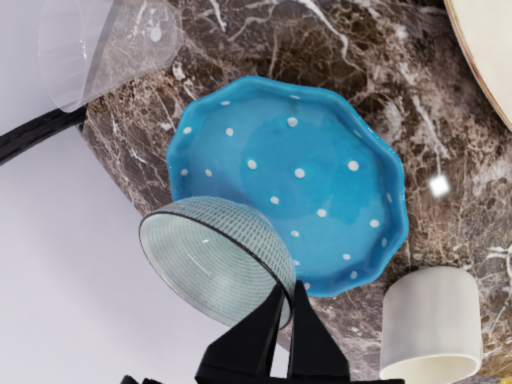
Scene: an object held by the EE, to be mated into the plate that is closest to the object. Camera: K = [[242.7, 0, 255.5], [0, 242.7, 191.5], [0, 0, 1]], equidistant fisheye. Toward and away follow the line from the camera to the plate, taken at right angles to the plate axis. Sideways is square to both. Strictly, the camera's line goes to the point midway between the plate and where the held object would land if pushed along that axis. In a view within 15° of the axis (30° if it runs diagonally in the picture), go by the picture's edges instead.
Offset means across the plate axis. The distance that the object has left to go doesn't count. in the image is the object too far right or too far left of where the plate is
too far left

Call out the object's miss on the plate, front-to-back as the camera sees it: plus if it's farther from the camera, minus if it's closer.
+15.4 mm
